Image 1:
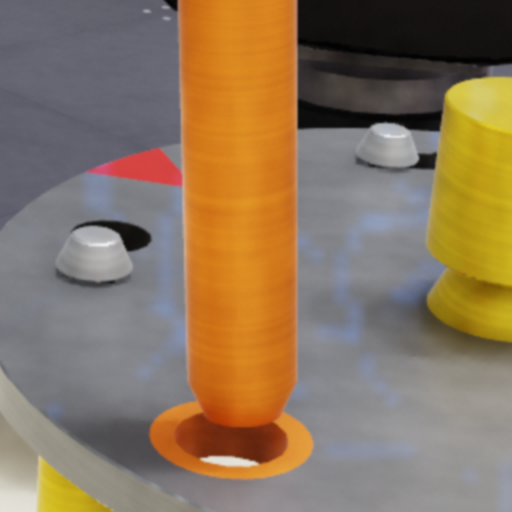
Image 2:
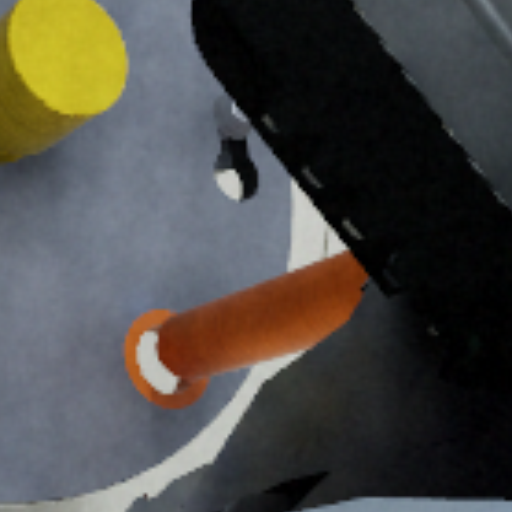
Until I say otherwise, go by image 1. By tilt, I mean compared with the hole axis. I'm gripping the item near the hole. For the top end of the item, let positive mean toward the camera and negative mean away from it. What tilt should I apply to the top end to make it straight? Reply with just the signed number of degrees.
6
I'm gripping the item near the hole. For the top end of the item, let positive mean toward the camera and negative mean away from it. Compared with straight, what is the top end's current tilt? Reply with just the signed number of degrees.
-6
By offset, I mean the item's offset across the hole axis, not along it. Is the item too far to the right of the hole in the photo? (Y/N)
Y
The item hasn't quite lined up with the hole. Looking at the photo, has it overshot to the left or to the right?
It has overshot to the right.
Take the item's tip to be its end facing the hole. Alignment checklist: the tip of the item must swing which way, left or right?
left
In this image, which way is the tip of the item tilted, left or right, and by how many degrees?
Right, 6 degrees
